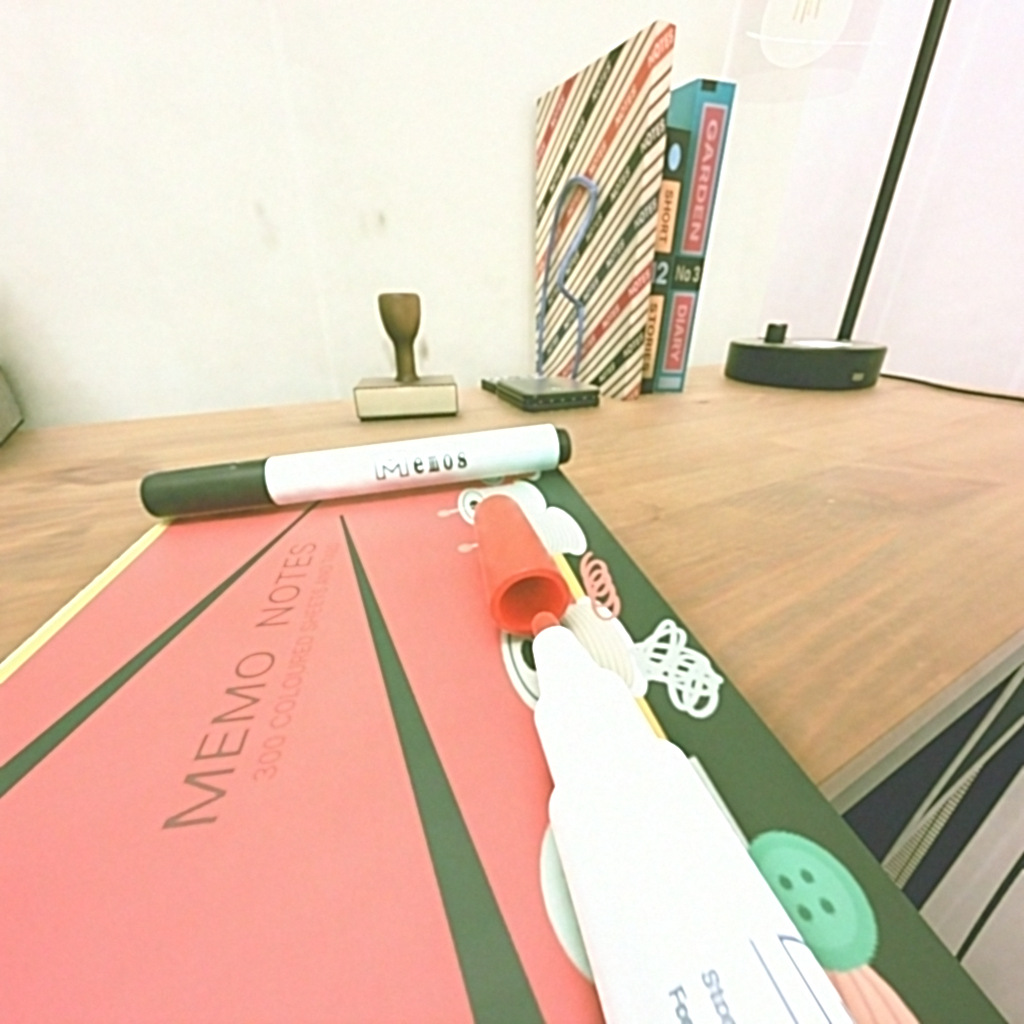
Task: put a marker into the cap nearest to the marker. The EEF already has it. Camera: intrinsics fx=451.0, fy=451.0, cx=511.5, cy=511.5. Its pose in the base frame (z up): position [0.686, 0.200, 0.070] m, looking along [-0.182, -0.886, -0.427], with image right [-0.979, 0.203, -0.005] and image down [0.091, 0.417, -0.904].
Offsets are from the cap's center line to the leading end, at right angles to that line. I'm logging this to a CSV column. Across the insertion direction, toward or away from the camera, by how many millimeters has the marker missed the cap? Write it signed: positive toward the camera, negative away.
3.7

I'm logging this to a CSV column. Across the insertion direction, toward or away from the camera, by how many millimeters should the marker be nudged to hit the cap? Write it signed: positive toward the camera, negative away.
-3.7

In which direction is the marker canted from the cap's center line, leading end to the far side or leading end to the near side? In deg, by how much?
far side, 3 deg

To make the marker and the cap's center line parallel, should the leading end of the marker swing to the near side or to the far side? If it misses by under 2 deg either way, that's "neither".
near side

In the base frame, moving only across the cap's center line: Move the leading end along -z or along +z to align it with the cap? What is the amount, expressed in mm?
-z, 3.8 mm

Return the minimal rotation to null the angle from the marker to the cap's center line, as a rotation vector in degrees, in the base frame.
[-4, 0, 0]

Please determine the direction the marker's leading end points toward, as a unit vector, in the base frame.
[0.01, -1.00, -0.03]

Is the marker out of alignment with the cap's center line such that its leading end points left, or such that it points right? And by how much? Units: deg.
left, 1 deg
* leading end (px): (542, 619)
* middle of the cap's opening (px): (531, 603)
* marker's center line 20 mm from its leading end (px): (587, 720)
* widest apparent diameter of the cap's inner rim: 67 px
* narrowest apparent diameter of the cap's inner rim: 51 px
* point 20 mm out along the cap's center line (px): (565, 690)
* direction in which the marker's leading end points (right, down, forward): [-0.21, -0.39, 0.90]
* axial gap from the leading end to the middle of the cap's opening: 9.0 mm
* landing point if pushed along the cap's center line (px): (529, 586)
